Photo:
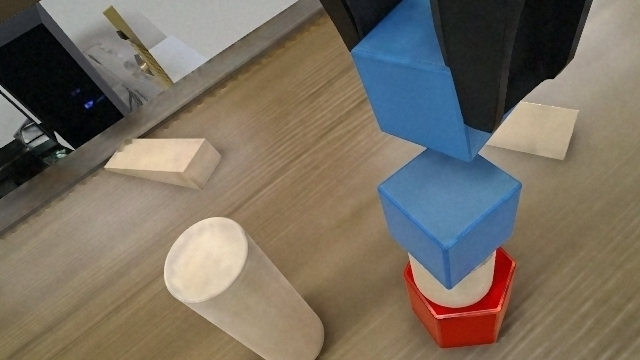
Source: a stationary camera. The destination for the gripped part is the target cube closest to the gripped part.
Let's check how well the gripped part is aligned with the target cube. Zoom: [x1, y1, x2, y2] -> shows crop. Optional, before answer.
[250, 20, 550, 320]
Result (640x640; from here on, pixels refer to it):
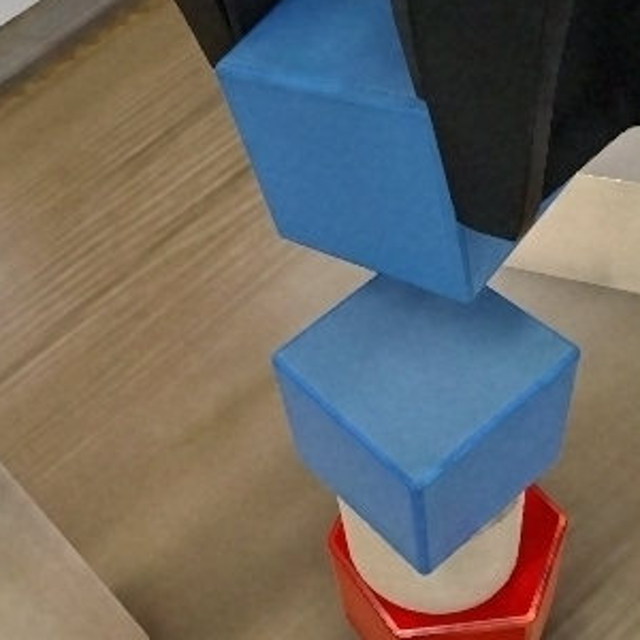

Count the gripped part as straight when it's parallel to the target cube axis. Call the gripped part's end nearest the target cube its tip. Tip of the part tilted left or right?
Right

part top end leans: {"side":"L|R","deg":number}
{"side":"L","deg":7}

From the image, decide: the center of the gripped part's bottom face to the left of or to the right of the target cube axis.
right

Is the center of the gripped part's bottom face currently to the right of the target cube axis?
yes

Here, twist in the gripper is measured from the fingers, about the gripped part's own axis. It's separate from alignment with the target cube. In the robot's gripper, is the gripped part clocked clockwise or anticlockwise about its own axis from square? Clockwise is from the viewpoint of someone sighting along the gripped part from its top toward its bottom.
anticlockwise

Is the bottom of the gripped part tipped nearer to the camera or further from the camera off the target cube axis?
nearer

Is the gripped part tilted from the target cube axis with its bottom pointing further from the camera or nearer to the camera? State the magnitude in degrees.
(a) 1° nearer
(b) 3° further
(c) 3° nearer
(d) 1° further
c

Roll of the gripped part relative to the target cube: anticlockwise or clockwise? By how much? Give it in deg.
anticlockwise, 12°

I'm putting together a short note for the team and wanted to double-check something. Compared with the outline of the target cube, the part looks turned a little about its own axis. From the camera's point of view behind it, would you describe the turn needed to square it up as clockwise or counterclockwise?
Clockwise

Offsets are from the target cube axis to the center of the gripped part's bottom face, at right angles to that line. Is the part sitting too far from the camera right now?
Yes

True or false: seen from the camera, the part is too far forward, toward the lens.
False
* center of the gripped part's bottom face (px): [433, 191]
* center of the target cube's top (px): [418, 352]
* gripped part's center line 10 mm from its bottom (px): [421, 131]
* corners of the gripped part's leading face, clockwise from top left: [403, 97], [608, 139], [472, 311], [275, 239]
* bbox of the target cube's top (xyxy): [264, 237, 589, 492]
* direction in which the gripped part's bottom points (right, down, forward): [0.37, 0.61, 0.70]
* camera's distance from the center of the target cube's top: 12.2 cm
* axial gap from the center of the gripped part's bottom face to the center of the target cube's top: 12 mm
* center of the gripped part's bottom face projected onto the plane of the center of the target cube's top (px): [435, 254]
